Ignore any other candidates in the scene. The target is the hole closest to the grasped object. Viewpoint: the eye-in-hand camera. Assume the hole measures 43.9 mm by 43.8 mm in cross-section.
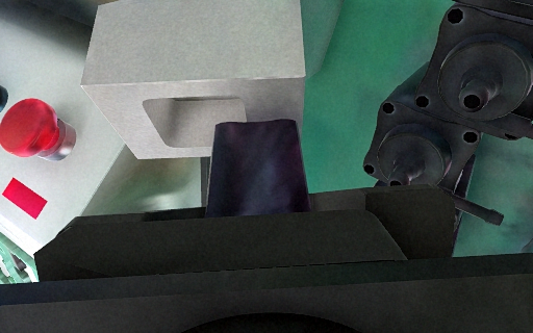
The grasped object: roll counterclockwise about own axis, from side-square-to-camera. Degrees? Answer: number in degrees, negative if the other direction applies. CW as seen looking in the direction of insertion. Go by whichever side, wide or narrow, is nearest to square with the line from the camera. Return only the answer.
2
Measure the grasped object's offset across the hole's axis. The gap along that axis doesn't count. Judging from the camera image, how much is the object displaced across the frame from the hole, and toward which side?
27 mm toward the right
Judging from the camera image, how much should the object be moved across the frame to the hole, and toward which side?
27 mm toward the left
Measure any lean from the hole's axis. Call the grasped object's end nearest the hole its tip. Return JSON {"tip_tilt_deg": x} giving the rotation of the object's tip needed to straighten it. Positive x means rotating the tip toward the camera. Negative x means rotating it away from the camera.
{"tip_tilt_deg": 5}
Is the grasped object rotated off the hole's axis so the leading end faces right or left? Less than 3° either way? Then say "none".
none
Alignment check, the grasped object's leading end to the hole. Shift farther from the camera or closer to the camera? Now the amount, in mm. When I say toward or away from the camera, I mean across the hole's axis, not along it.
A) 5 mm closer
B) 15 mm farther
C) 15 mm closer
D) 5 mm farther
A
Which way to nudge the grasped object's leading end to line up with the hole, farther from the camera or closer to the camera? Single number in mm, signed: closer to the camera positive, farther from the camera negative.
5
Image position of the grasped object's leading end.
[257, 143]
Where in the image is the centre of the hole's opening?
[200, 124]
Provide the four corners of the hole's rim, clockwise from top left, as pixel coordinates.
[138, 99], [242, 94], [251, 144], [167, 148]
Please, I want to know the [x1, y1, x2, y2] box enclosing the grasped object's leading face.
[212, 117, 298, 165]
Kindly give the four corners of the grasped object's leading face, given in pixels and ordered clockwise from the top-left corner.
[212, 121], [298, 117], [296, 161], [223, 165]
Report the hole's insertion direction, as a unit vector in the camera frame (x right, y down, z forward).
[-0.02, -0.90, 0.43]
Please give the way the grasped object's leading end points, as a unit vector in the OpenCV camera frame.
[-0.04, -0.86, 0.50]
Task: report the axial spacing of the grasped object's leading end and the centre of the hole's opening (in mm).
6
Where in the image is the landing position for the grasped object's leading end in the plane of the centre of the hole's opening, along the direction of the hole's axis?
[257, 132]
